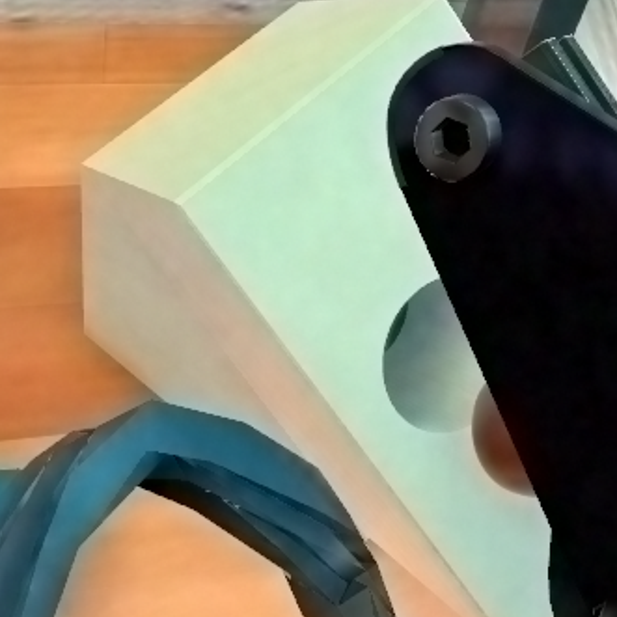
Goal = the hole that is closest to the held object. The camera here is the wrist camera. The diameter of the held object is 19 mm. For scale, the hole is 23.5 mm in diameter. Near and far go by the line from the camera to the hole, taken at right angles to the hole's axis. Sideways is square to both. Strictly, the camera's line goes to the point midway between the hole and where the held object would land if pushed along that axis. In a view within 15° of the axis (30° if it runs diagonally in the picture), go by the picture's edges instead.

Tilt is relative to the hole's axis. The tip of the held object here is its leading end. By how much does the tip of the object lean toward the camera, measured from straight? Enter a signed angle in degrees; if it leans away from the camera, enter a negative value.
5.6°

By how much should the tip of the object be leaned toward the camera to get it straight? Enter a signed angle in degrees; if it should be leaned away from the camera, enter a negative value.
-5.6°

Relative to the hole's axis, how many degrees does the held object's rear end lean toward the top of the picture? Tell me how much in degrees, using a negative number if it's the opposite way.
22.9

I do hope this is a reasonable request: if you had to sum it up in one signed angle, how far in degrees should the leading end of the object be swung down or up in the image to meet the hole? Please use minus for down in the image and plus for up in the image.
+22.9°

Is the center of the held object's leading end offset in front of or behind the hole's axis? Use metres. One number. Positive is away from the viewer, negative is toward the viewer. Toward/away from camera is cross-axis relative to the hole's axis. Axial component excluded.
0.006

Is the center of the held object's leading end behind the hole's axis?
Yes
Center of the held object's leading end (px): [507, 429]
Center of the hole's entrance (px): [452, 352]
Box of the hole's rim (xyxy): [382, 274, 516, 433]
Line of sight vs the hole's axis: 31.1°
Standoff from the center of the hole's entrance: 0.013 m
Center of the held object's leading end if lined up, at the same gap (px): [494, 372]
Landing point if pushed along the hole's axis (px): [463, 406]
